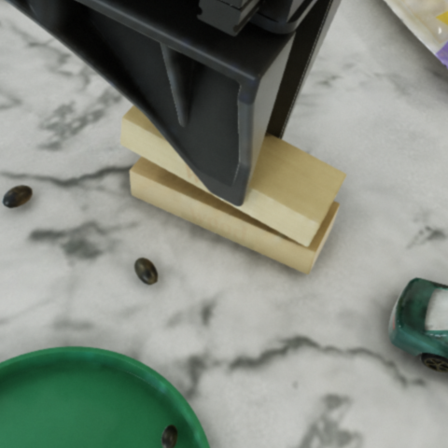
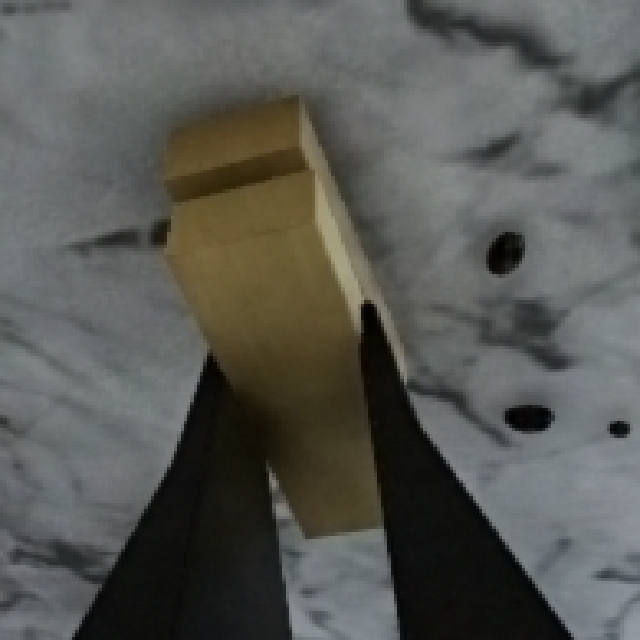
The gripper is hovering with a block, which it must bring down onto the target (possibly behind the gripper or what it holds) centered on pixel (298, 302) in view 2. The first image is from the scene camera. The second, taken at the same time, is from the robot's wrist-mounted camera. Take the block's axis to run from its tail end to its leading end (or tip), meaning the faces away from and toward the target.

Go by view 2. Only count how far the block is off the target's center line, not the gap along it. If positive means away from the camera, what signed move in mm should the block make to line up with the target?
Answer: -2.0 mm
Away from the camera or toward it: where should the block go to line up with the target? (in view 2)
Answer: Toward it
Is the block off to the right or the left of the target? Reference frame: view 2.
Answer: It's off to the right.
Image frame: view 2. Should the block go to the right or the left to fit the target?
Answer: It should go to the left.
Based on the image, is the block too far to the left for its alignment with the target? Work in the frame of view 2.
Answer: No
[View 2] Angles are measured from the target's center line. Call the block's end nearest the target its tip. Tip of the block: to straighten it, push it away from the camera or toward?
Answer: Toward
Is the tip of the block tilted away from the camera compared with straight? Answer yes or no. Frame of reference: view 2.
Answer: yes
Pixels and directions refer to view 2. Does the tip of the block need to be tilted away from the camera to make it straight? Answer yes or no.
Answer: no
